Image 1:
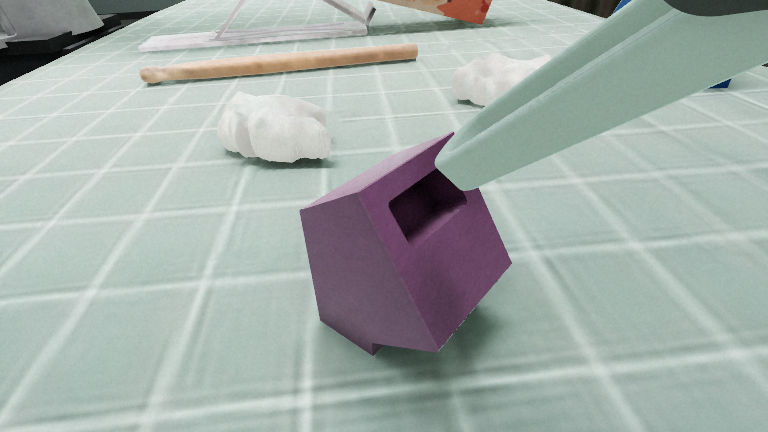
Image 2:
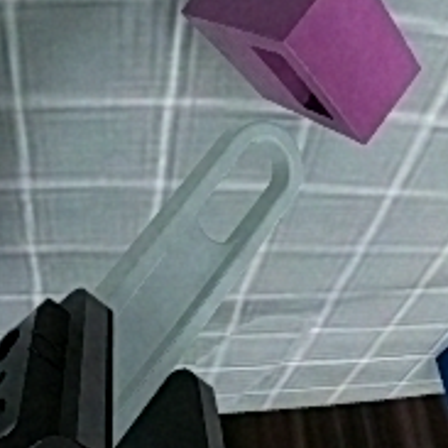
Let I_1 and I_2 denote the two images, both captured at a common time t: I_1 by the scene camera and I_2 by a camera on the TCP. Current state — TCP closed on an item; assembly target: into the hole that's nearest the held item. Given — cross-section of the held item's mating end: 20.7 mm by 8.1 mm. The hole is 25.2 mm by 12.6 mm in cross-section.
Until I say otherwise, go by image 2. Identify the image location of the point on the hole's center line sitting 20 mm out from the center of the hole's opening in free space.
(240, 149)

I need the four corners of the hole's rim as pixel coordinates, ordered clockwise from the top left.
(246, 43), (281, 54), (336, 122), (302, 106)

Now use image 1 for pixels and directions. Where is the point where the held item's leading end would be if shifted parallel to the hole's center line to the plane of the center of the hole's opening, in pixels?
(415, 172)

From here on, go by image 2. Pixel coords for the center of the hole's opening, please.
(292, 82)

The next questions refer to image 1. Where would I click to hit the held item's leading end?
(455, 159)

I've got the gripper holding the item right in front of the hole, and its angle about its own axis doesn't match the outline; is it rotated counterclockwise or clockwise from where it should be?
It's rotated 14° counterclockwise from where it should be.

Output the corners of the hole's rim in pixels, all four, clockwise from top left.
(386, 203), (448, 159), (468, 203), (411, 252)

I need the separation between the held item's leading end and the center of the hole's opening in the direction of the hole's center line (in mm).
12.3

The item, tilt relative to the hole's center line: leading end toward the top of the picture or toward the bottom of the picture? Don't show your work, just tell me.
Down

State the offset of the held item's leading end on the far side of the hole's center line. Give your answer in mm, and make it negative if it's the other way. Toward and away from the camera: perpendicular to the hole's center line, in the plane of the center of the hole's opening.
-2.4

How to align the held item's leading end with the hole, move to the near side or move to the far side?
Far side

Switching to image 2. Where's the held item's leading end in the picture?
(283, 134)

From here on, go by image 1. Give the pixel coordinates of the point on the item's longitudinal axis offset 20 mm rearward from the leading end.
(524, 119)

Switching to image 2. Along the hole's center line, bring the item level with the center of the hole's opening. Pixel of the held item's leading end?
(316, 91)

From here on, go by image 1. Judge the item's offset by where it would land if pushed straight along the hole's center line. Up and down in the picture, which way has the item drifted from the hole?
Up

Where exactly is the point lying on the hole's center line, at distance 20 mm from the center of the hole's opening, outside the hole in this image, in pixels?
(501, 187)

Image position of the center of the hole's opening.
(431, 203)

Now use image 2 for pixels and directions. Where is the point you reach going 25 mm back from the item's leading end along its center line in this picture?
(216, 223)

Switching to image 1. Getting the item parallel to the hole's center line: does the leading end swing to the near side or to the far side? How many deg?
11 degrees to the near side

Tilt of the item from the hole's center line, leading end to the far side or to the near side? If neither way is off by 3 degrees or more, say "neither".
Far side

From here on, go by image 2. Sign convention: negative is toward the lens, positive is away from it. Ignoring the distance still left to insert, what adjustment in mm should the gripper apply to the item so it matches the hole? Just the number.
6.6

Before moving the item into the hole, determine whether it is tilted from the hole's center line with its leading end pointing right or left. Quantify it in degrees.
1 degree left
